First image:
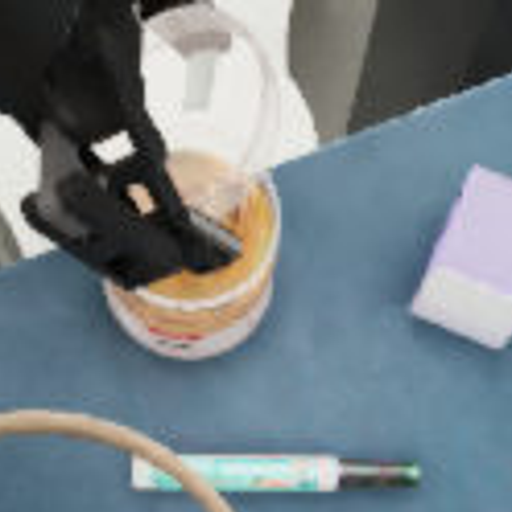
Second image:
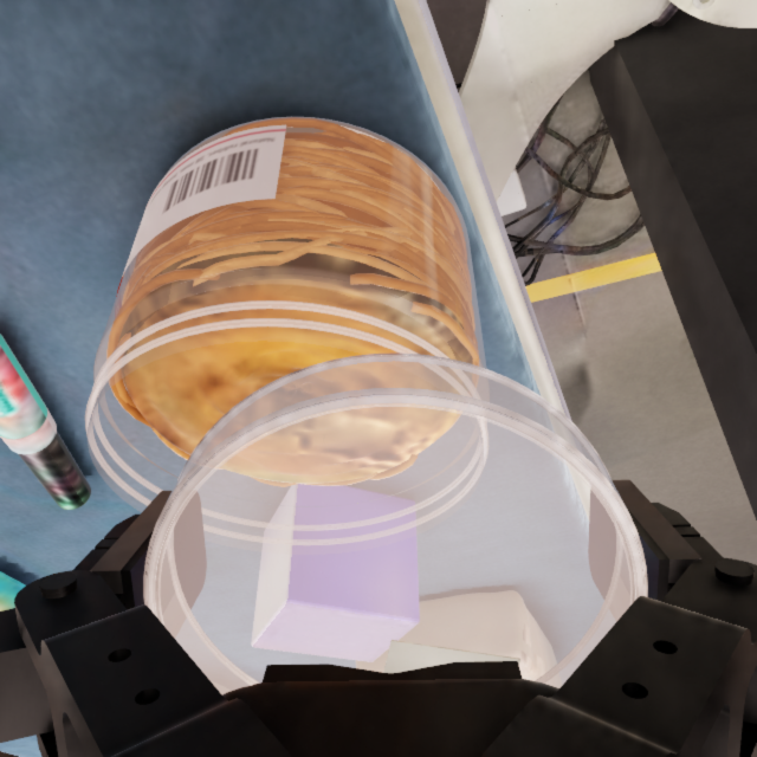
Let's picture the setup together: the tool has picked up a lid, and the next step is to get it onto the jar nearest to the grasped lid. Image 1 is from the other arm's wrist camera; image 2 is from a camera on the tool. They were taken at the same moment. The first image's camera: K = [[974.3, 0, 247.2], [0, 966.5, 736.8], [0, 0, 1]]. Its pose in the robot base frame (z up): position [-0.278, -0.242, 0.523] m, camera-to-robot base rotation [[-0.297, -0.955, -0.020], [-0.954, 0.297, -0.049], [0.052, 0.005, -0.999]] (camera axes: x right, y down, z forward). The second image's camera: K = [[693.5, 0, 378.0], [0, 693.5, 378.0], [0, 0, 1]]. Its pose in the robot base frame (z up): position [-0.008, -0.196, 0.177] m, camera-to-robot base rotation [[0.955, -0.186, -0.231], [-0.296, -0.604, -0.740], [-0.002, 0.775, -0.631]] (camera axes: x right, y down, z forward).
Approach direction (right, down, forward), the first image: [-0.05, 0.00, 1.00]
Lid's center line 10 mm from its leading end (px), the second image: [393, 600]
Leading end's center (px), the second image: [393, 562]
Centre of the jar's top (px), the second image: [291, 458]
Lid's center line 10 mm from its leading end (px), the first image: [175, 120]
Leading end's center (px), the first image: [187, 133]
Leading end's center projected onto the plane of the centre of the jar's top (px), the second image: [392, 459]
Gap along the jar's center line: 22.2 mm
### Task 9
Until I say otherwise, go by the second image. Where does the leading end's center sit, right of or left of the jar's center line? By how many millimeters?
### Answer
20.6 mm right
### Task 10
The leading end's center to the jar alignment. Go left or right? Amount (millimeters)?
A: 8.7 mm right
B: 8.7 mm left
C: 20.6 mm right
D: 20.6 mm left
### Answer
D
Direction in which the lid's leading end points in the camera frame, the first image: [0.41, -0.02, 0.91]
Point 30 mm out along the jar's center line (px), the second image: [277, 603]
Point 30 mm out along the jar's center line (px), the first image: [186, 172]
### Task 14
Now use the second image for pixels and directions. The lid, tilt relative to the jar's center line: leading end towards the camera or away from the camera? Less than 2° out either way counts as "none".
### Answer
Away
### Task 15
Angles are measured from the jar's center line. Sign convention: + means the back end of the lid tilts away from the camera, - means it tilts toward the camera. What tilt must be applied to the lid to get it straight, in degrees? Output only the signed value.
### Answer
+27
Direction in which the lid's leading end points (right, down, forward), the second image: [0.02, -0.40, 0.92]
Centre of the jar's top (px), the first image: [187, 212]
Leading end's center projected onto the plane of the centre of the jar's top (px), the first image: [188, 165]
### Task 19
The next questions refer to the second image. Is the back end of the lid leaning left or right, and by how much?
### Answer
Left, 3°
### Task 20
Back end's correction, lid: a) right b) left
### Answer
a
